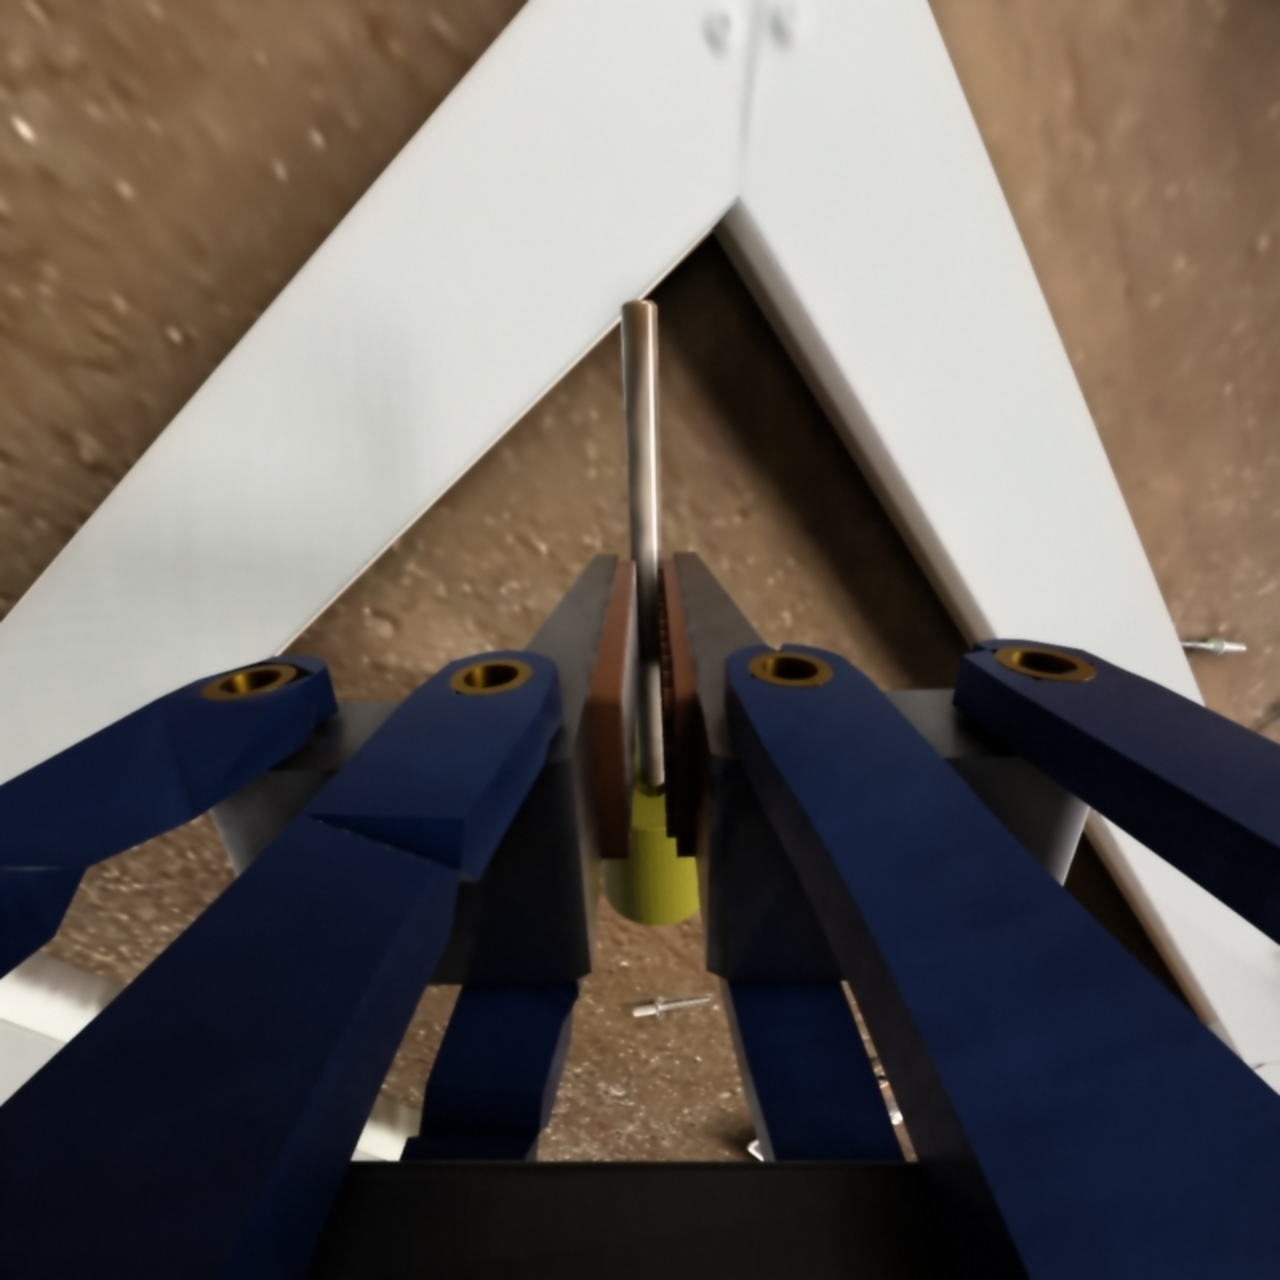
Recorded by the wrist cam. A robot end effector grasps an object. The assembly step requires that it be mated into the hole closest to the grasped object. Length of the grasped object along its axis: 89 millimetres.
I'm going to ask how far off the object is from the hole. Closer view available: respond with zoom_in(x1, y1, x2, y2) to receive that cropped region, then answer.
zoom_in(610, 650, 780, 820)
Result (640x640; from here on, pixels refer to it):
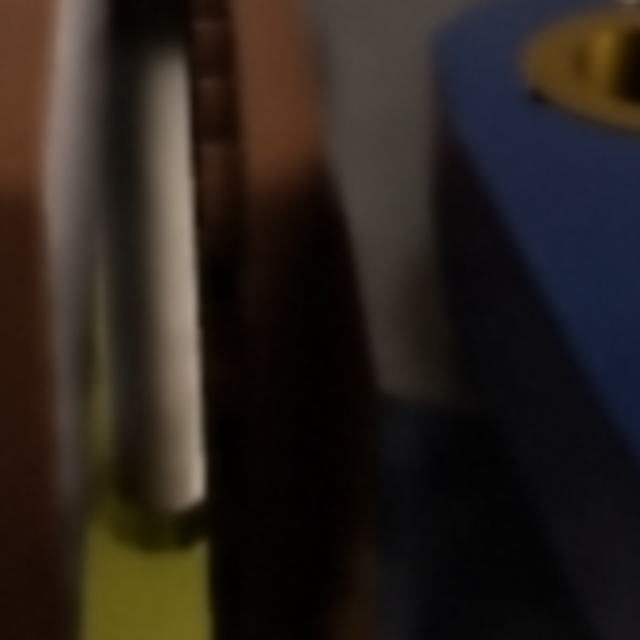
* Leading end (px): (159, 487)
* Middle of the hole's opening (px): (161, 511)
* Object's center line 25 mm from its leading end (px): (148, 86)
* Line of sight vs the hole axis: 50°
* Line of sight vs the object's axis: 56°
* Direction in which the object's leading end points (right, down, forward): [0.03, 0.94, 0.33]
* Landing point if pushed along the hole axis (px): (160, 512)
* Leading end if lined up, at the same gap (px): (160, 486)
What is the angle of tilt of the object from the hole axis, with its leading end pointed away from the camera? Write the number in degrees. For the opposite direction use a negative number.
-5
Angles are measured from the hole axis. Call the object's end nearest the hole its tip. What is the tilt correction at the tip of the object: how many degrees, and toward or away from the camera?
5° away from the camera
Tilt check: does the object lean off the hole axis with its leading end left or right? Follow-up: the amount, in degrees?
0°
